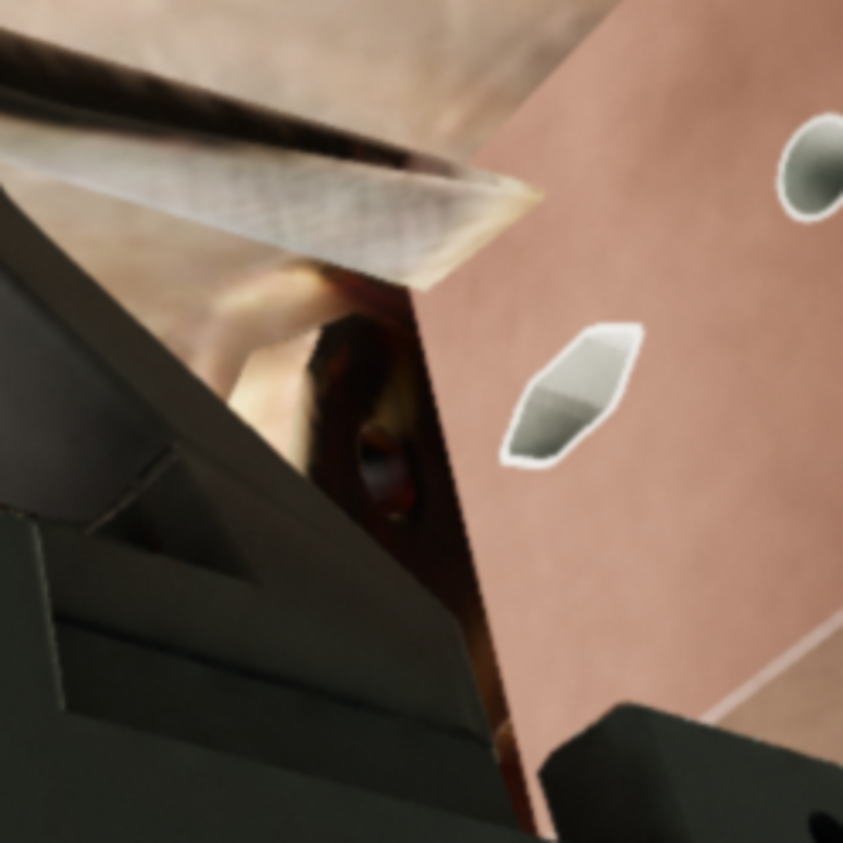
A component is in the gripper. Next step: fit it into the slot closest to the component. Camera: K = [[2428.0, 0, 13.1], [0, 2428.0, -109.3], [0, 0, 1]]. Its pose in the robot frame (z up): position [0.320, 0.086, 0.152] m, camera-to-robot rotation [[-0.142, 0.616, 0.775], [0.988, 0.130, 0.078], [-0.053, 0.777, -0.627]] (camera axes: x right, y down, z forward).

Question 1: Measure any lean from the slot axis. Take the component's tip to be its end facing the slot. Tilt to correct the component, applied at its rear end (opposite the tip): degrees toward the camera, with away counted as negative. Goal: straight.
-7°

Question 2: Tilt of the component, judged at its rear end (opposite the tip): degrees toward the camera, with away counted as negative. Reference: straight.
7°

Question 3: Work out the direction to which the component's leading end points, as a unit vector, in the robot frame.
[0.43, 0.89, -0.12]

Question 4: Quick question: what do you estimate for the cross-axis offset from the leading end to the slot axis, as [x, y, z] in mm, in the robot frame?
[10.0, -4.0, 5.1]

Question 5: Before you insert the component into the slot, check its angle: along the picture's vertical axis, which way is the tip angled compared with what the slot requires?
Up

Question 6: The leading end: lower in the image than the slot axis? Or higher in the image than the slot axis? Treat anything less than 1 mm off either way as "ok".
Higher

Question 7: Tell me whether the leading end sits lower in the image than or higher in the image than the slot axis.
Higher

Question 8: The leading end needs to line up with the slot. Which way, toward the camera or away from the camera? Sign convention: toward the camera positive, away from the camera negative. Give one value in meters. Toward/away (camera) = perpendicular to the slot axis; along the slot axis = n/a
-0.0056

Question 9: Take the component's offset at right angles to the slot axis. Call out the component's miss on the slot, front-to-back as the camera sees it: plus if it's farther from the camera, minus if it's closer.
-5.6 mm
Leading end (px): (482, 240)
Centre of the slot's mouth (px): (569, 396)
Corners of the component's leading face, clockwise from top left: (419, 280), (543, 183), (547, 197), (423, 294)
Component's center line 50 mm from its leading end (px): (12, 98)
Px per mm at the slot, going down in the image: 10.9
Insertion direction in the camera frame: [0.87, 0.35, 0.36]
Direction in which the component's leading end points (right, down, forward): [0.83, 0.29, 0.48]
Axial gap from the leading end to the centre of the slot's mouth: 0.0183 m
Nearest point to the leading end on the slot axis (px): (410, 340)
